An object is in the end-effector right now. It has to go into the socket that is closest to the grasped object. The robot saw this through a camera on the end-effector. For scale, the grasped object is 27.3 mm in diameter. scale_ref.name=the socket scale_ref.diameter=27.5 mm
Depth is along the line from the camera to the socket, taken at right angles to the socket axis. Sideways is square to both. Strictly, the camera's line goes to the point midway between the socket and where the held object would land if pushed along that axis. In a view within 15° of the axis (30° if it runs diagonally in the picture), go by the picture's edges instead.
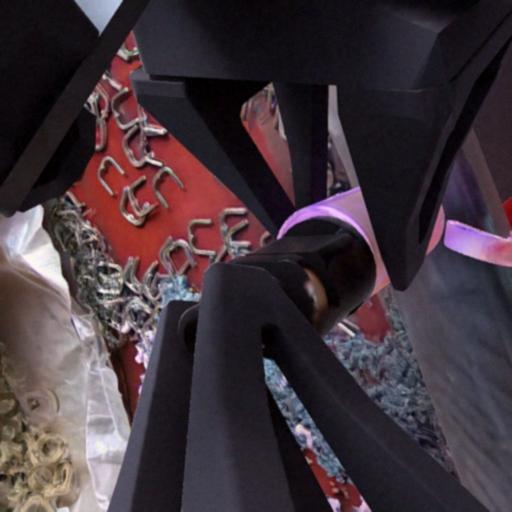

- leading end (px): (329, 265)
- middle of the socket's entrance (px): (321, 262)
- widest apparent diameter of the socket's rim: 102 px
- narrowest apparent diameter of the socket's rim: 84 px
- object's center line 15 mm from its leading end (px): (301, 282)
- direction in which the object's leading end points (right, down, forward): [0.56, -0.27, 0.79]
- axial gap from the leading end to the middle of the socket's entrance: 4 mm
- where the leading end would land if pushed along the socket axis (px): (335, 261)
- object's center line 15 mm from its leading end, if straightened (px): (299, 282)
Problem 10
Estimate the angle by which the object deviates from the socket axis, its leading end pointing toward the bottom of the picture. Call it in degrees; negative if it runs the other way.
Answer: -1
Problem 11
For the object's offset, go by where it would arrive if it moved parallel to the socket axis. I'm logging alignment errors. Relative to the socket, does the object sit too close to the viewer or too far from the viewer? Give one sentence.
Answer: It sits too close to the viewer.
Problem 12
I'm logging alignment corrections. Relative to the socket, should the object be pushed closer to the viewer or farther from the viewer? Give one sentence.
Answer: It should be pushed farther from the viewer.
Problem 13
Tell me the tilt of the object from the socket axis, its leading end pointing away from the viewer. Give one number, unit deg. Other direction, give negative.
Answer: 1
